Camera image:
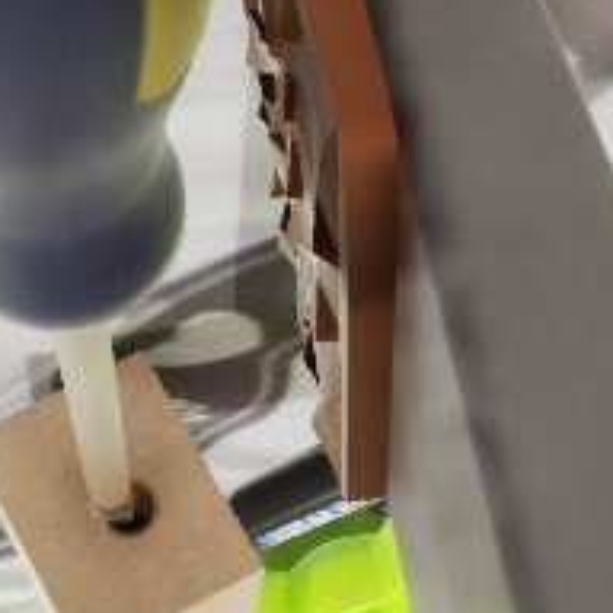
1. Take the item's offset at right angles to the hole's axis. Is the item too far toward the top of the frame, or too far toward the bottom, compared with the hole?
Too far toward the bottom
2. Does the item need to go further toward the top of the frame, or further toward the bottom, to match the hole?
Further toward the top
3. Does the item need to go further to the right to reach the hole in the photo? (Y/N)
Y
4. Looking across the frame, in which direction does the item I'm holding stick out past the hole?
To the left.
